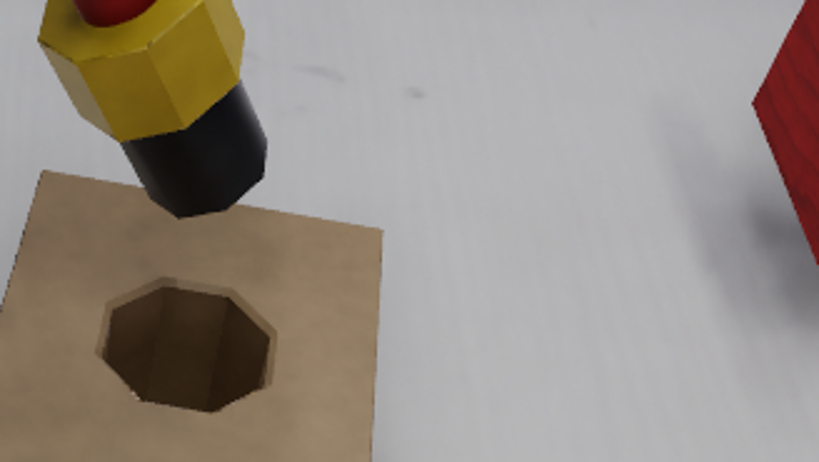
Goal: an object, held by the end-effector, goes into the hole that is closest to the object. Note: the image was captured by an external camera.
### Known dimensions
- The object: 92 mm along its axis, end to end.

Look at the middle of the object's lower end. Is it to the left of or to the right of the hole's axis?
Left
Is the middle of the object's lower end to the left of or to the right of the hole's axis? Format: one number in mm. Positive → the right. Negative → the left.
-1.2
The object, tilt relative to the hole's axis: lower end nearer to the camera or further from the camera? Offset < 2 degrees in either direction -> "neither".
Further
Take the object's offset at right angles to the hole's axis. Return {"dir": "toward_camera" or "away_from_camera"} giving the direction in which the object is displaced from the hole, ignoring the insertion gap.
{"dir": "away_from_camera"}
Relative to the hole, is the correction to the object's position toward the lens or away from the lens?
Toward the lens
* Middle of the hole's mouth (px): (187, 342)
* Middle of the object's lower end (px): (209, 171)
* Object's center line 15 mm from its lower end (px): (168, 88)
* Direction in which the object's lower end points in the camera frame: [0.37, 0.54, 0.75]
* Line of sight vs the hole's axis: 44 degrees
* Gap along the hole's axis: 29.1 mm
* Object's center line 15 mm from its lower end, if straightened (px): (225, 77)
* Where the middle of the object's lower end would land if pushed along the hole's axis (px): (182, 325)
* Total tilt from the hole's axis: 28 degrees
